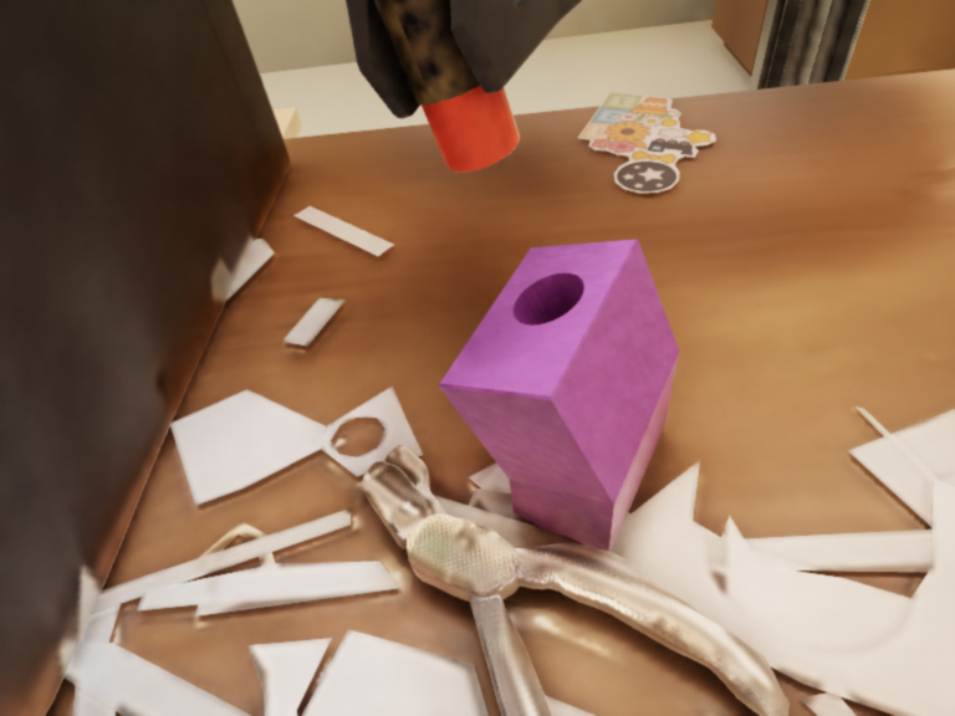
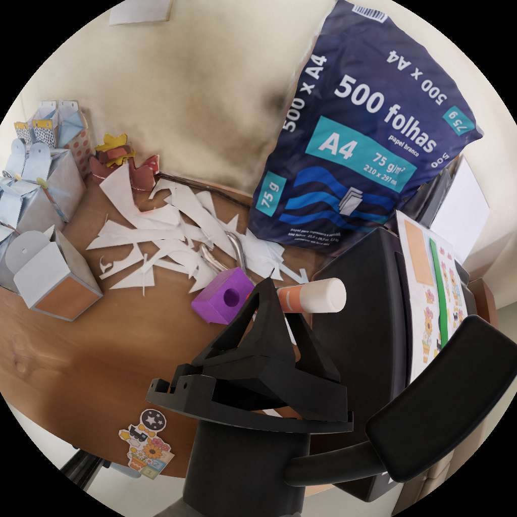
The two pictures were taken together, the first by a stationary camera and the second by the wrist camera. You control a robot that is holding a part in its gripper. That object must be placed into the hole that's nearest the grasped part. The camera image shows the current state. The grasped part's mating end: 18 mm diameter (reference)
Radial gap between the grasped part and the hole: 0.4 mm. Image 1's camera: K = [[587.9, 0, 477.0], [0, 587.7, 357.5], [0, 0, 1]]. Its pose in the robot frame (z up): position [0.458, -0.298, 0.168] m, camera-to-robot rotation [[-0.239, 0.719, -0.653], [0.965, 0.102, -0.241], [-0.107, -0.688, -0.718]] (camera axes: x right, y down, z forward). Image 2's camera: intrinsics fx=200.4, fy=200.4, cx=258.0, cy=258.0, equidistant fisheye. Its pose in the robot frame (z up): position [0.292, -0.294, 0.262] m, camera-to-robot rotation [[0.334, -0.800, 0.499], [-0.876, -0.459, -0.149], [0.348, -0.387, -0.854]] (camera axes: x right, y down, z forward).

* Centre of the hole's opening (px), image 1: (547, 298)
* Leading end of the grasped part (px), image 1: (483, 154)
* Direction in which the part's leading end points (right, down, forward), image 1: [0.35, 0.73, 0.59]
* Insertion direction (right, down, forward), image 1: [0.45, 0.68, 0.58]
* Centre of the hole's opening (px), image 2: (231, 297)
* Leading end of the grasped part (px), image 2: (253, 301)
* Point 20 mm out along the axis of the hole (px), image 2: (243, 296)
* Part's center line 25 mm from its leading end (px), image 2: (272, 300)
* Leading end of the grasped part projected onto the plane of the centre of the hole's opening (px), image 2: (229, 302)
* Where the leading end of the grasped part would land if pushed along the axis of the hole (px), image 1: (550, 284)

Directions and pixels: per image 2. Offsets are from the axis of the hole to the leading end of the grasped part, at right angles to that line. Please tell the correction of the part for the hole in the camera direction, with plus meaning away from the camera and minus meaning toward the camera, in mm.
+2.5 mm

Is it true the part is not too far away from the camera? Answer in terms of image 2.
Yes

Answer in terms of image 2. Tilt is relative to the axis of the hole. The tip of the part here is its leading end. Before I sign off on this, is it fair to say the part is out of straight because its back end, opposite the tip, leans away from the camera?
No

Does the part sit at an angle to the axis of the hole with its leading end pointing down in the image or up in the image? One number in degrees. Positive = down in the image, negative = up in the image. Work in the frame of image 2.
0

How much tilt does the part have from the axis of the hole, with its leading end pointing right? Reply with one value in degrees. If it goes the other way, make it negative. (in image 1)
-7

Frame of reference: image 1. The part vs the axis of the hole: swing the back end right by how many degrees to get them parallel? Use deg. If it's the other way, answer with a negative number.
-7
